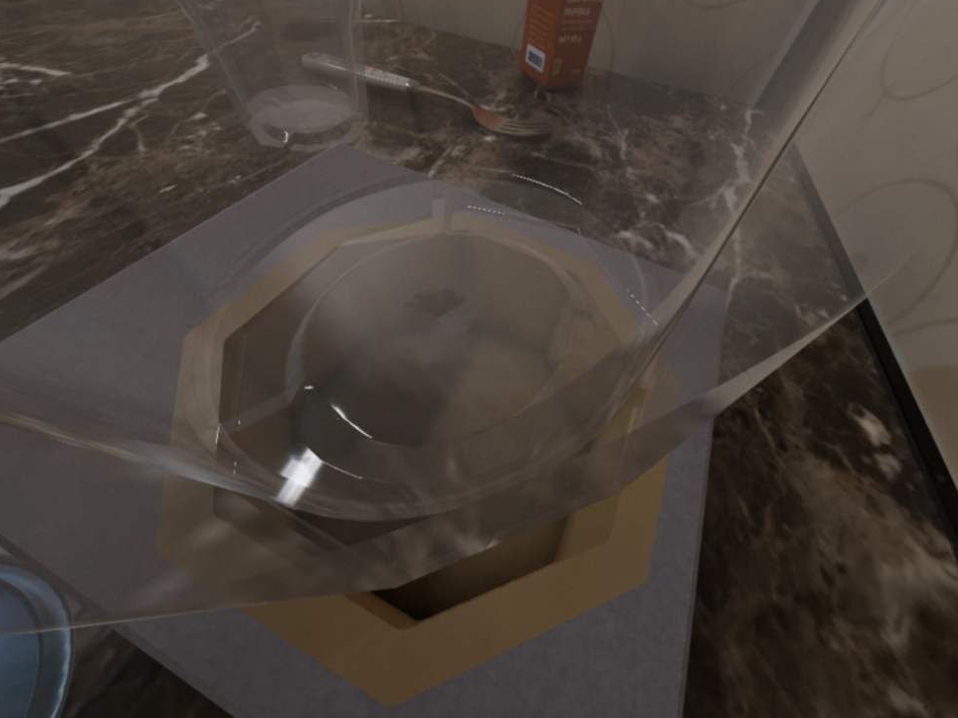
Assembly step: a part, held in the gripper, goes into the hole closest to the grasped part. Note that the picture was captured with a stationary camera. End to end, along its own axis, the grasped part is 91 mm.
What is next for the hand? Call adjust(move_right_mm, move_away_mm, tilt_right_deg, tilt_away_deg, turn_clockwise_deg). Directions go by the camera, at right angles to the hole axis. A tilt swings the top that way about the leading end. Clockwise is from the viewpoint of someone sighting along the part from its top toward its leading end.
adjust(0.4, -0.4, 10, -3, 0)
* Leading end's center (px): (441, 330)
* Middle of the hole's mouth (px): (444, 362)
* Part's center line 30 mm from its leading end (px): (376, 124)
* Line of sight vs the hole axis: 32 degrees
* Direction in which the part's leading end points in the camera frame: [0.07, 0.61, 0.79]
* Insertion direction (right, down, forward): [-0.12, 0.58, 0.80]
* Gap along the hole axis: 0.0088 m
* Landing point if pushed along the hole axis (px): (442, 360)
